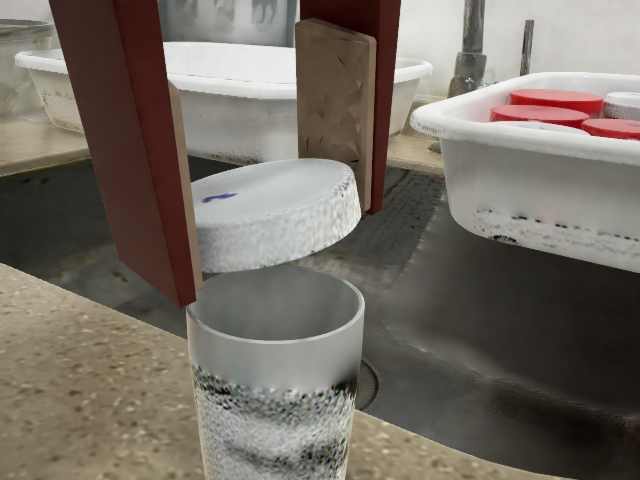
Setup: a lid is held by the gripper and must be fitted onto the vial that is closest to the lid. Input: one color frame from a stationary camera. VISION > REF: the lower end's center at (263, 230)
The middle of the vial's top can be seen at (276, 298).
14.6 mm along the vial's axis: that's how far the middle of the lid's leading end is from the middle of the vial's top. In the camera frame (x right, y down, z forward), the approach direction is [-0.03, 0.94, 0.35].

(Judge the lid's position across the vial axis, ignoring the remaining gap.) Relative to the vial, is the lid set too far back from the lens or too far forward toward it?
Too far back from the lens, 3 mm.
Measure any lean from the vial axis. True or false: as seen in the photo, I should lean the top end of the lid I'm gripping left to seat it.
False
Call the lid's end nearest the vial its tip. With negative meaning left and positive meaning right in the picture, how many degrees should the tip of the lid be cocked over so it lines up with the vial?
-11.5°
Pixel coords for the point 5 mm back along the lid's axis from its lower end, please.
(258, 208)
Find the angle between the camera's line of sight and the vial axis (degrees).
64.4
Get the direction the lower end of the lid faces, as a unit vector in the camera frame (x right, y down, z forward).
[0.17, 0.92, 0.35]
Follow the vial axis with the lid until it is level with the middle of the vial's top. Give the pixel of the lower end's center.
(263, 292)
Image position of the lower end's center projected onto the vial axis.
(276, 235)
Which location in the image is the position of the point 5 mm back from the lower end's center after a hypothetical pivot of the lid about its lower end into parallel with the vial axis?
(263, 208)
